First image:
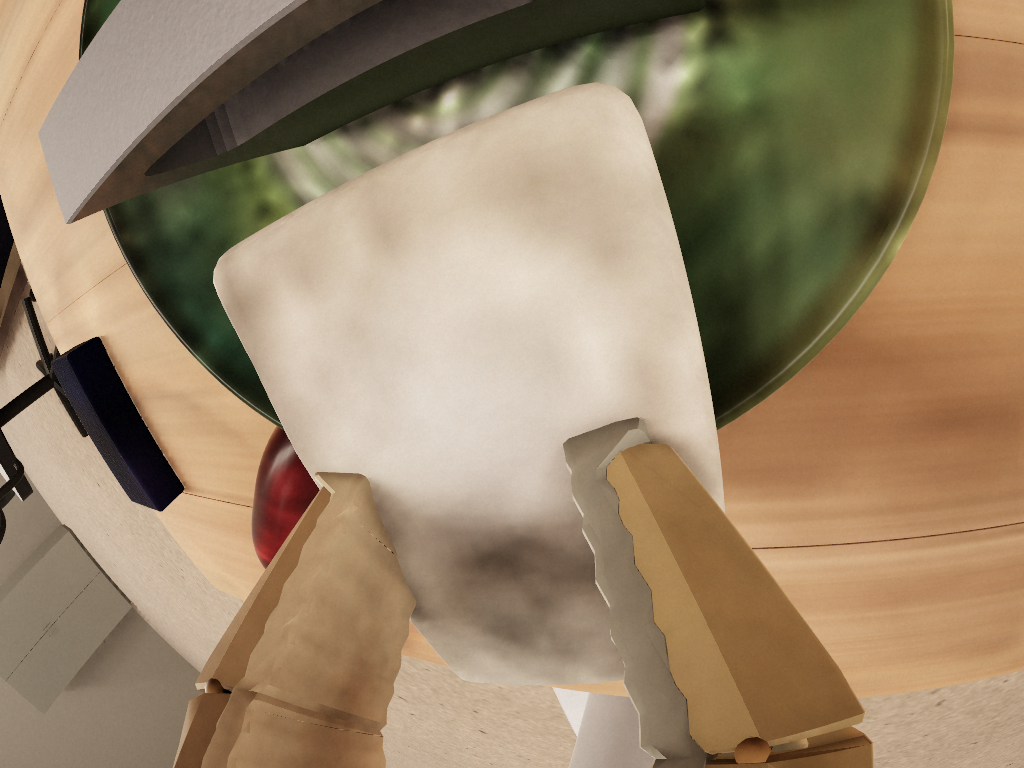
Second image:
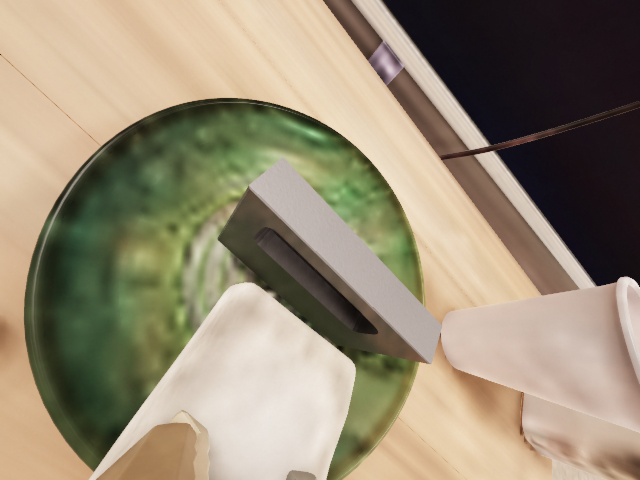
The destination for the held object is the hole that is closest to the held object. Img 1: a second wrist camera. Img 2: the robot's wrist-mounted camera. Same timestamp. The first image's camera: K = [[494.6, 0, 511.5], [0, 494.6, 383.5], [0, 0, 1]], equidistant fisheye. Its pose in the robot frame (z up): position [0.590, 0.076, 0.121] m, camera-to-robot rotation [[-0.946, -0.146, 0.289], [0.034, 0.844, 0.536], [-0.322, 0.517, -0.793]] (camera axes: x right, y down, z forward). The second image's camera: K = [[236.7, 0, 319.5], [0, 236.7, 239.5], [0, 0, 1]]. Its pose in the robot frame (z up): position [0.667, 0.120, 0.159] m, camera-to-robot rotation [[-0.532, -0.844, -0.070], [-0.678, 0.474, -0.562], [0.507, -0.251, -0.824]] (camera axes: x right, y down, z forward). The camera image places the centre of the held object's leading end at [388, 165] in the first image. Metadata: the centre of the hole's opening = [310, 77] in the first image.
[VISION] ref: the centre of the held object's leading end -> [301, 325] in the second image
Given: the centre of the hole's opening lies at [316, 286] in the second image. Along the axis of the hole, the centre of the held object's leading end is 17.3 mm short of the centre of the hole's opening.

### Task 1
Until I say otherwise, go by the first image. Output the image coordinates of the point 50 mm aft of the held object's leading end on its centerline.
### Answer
[503, 453]
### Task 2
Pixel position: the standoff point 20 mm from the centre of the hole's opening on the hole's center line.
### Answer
[352, 197]
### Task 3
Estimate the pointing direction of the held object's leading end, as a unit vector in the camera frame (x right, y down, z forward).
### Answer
[-0.34, -0.88, -0.34]
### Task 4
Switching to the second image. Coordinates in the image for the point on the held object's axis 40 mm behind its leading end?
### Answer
[250, 429]
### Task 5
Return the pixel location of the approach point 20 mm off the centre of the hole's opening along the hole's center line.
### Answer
[292, 323]
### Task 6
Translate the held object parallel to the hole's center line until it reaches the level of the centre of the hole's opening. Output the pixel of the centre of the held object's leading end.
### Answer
[321, 294]
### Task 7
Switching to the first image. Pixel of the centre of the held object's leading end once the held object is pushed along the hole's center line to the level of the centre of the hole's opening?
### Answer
[353, 60]
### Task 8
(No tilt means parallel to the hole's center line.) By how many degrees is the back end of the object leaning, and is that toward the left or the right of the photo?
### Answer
2°, toward the right.
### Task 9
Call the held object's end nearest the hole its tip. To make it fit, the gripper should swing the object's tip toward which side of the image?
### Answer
Right
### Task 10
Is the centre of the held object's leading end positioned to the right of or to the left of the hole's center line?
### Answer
Right
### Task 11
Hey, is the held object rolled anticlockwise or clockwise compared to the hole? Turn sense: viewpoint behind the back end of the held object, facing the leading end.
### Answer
Clockwise
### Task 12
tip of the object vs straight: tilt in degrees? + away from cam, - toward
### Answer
+7°
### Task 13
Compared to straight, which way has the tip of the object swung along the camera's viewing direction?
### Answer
Away from the camera
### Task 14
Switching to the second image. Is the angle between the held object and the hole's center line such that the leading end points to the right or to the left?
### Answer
Left
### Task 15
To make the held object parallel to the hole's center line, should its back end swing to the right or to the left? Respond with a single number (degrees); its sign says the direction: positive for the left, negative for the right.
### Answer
6
